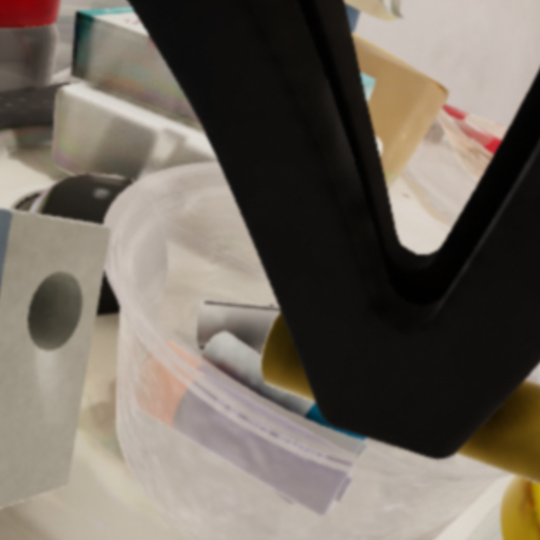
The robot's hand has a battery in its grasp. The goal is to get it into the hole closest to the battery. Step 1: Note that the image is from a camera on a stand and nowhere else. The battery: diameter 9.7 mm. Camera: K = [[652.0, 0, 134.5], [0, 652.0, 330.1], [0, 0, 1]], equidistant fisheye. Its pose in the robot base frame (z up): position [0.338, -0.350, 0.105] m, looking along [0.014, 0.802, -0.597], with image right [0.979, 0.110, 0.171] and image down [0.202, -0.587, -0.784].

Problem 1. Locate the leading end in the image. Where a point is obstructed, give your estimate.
(276, 343)
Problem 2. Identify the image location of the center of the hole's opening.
(56, 311)
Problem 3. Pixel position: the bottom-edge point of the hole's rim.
(45, 350)
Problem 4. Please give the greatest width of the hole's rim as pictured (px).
82 px
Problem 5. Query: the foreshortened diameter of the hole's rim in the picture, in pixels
52 px
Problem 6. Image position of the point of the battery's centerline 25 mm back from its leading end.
(485, 414)
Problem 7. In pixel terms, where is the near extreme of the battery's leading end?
(263, 338)
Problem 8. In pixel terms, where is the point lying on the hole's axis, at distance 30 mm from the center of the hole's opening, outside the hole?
(268, 373)
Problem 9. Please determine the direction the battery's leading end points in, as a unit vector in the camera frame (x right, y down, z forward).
[-0.82, -0.29, 0.50]
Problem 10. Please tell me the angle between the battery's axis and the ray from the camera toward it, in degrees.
72.3°
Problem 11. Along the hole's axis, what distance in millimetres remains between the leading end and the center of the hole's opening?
28.1 mm
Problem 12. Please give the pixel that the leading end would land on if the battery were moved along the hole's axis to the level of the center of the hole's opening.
(85, 292)
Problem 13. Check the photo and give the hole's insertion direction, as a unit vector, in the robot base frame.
[-0.84, 0.48, -0.28]
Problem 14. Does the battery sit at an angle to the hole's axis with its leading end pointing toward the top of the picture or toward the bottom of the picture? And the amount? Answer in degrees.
up, 3.4°
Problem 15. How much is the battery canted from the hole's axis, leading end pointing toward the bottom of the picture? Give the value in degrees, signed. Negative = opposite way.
-3.4
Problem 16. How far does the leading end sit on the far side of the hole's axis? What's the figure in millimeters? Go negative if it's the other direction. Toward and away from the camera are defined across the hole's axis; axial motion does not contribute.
5.0
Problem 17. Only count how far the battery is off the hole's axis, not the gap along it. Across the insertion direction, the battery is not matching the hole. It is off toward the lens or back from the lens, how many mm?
Back from the lens, 5.0 mm.
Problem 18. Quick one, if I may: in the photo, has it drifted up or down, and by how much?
Up, 3.4 mm
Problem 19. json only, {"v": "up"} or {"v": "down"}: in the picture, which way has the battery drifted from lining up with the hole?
{"v": "up"}
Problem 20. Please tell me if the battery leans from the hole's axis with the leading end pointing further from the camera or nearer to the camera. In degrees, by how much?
nearer, 2.4°
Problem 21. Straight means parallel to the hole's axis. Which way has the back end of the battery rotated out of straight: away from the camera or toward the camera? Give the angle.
Away from the camera, 2.4°
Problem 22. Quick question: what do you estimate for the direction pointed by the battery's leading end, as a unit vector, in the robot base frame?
[-0.85, 0.48, -0.21]
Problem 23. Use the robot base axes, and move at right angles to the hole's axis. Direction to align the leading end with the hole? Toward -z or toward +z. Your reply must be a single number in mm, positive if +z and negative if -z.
-0.2
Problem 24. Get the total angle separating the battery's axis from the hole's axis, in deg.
4.1°
